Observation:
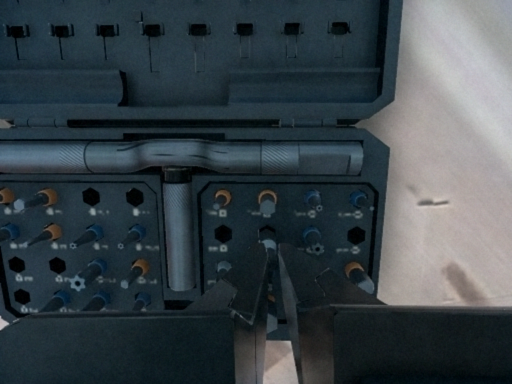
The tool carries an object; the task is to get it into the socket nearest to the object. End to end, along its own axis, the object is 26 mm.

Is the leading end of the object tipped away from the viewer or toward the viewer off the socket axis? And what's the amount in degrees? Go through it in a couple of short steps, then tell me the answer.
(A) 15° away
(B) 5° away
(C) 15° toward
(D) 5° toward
Leading end at [266, 236]
20 mm back along its center line: [270, 261]
If it were straight, that would be at [266, 256]
The difference has a component of 4.6 px away from the viewer
At about 2.77 px/mm, that's 4.6 / 2.77 = 1.7 mm
Its back end leans asin(1.7 / 20) = 5° that way, so its leading end points toward the viewer
Final answer: D

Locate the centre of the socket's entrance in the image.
[267, 234]

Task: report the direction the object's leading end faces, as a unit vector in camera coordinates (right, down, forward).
[-0.03, -0.27, 0.96]

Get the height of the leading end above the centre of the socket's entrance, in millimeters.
0.6
